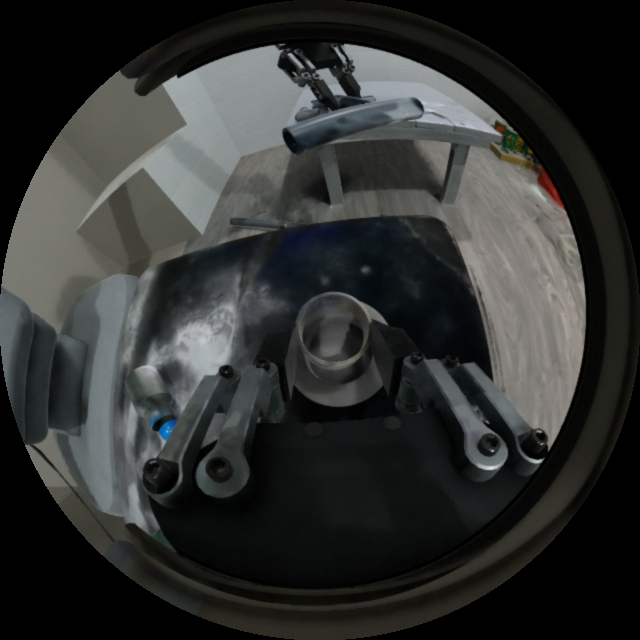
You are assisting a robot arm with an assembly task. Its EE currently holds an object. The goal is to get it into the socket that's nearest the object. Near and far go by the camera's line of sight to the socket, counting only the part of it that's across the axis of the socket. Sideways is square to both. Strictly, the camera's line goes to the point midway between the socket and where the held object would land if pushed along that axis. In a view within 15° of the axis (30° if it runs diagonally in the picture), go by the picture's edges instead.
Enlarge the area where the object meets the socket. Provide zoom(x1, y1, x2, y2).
zoom(260, 260, 400, 400)
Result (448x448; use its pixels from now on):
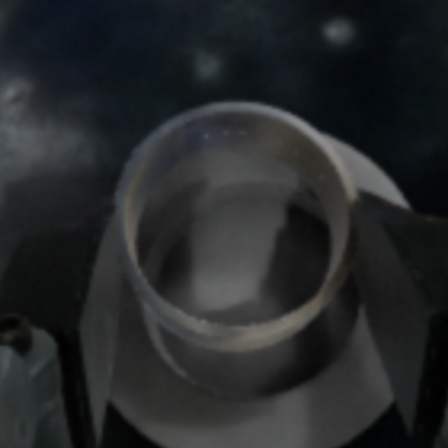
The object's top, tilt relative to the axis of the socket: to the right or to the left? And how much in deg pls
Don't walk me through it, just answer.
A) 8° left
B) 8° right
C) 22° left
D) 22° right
B
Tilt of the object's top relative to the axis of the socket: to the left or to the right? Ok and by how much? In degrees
8° right
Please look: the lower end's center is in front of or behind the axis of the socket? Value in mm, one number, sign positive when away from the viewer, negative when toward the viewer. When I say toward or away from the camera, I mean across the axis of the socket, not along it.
+8
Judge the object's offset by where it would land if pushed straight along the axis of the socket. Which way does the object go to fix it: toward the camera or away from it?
Toward the camera, 8 mm.
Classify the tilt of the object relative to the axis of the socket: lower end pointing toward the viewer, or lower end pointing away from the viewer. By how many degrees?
6° away
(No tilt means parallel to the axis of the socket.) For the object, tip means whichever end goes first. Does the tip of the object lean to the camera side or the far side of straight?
It leans to the far side, by 6°.
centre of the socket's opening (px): x=249, y=286
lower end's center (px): x=233, y=242
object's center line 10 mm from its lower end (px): x=235, y=228
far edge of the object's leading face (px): x=186, y=151
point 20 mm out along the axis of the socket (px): x=235, y=261
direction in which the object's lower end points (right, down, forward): [0.03, 0.33, 0.95]
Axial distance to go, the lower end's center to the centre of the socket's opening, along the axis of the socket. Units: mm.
Can't tell exactly from nearly end-on: probably 0 to 11 mm. A look from the side would settle it.
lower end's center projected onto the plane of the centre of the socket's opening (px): x=237, y=250
